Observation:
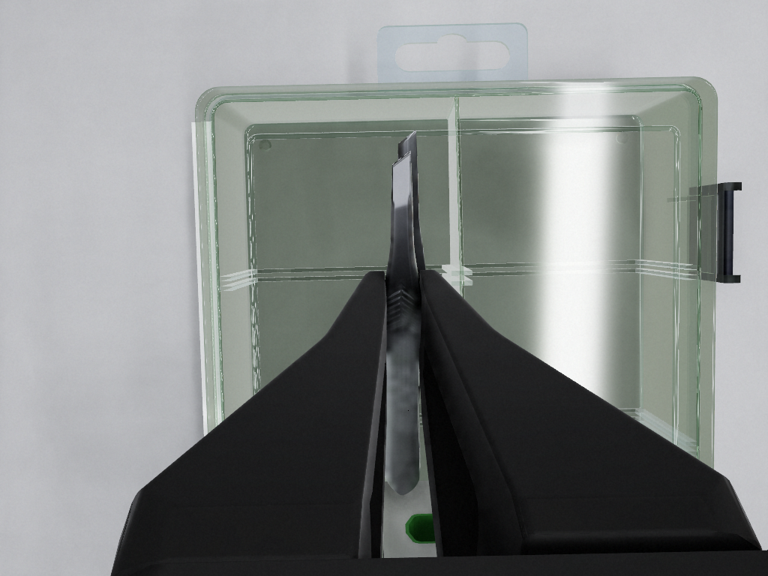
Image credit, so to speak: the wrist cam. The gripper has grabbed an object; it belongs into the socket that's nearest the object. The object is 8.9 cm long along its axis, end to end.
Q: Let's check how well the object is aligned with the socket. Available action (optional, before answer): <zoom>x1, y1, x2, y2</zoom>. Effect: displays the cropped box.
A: <zoom>260, 370, 460, 570</zoom>
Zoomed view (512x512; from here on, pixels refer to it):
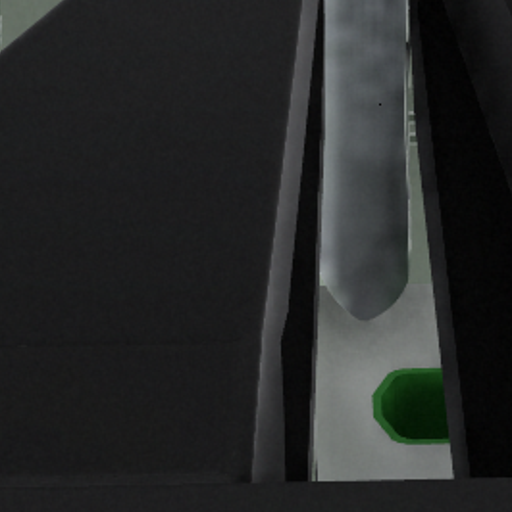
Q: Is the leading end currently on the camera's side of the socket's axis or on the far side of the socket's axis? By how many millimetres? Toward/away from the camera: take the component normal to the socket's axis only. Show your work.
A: Leading end at (364,312), socket at (442,405)
Gap along the axis ≈ 5.5 mm
Pushed straight in, it lands at (363,353)
Its miss has a component of 48.6 px away from the camera
Scale that way ≈ 9.5 px/mm
Offset = 48.6 / 9.5 = 5.1 mm
=> far side, 5.1 mm
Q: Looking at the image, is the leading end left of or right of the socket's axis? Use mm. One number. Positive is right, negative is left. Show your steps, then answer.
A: Leading end at (364,312), socket at (442,405)
Gap along the axis ≈ 5.5 mm
Pushed straight in, it lands at (363,353)
Its miss has a component of 79.6 px left
Scale that way ≈ 11.46 px/mm
Offset = 79.6 / 11.46 = 6.9 mm
=> -6.9
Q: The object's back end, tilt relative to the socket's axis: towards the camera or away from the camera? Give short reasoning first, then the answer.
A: If it were straight, the object would be seen about 39° from end-on
It's seen about 34° from end-on
Its back end leans 39 - 34 = 5° towards the camera, so its leading end points away from the camera
=> towards
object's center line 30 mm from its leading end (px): (365,87)
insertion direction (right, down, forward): [0.01, 0.81, 0.59]
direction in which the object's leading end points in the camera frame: [0.01, 0.76, 0.65]
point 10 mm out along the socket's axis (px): (445,330)
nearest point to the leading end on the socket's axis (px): (444,364)
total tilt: 5 degrees
